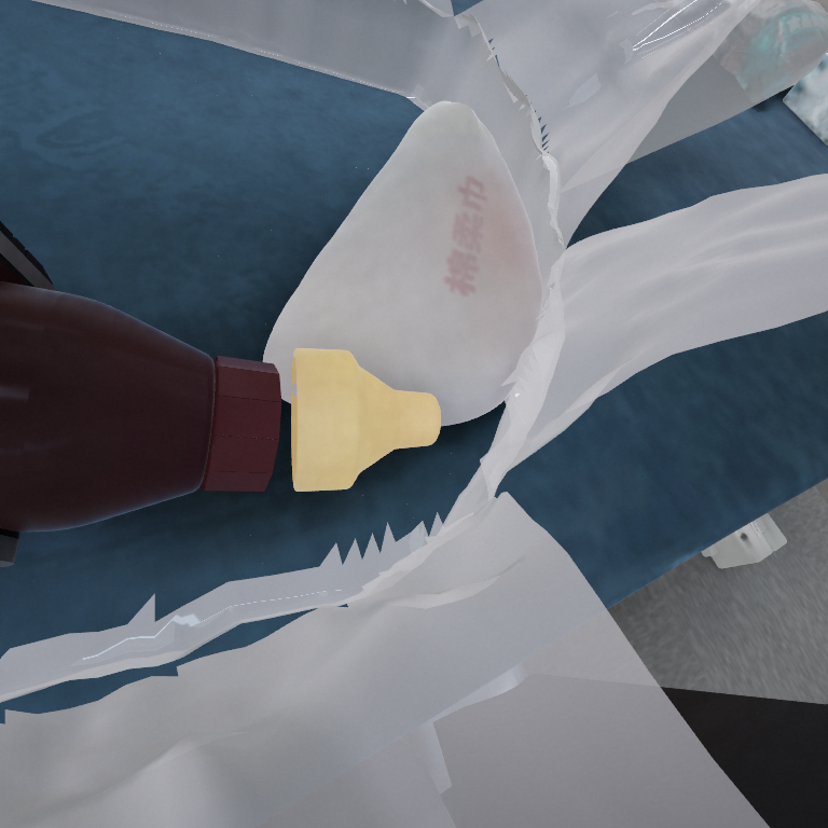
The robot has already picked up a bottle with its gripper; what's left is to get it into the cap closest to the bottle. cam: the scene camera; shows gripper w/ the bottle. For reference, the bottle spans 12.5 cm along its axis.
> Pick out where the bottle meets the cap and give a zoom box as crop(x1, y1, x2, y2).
crop(0, 220, 390, 610)
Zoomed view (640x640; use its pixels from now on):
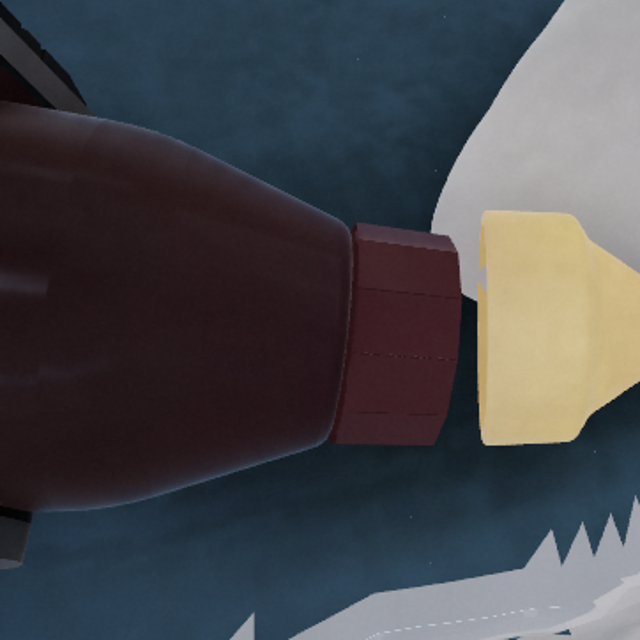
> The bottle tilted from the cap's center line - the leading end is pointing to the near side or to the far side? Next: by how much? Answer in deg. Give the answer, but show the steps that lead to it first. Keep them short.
If it were straight, the bottle would be seen about 91° from end-on
It's seen about 79° from end-on
Its tail end leans 91 - 79 = 12° to the near side, so its leading end points to the far side
Answer: far side, 12°
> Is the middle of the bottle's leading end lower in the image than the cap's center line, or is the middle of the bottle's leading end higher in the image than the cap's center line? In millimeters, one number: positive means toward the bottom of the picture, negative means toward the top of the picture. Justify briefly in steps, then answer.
Leading end at (435, 341), cap at (482, 327)
Gap along the axis ≈ 8.1 mm
Pushed straight in, it lands at (483, 340)
Its miss has a component of 13.0 px toward the bottom of the picture
Scale that way ≈ 5.5 px/mm
Offset = 13.0 / 5.5 = 2.4 mm
Answer: 2.4
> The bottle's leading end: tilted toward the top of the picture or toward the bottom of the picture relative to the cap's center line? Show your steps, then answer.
Leading end at (435, 341)
50 mm back along its center line: (81, 312)
If it were straight, that would be at (101, 343)
The difference has a component of 30.8 px toward the top of the picture
At about 6.63 px/mm, that's 30.8 / 6.63 = 4.6 mm
Its tail end leans asin(4.6 / 50) = 5° that way, so its leading end points toward the bottom of the picture
Answer: down
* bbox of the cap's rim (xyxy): [477, 222, 487, 433]
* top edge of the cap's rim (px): (482, 222)
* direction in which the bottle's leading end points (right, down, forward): [0.87, 0.10, 0.48]
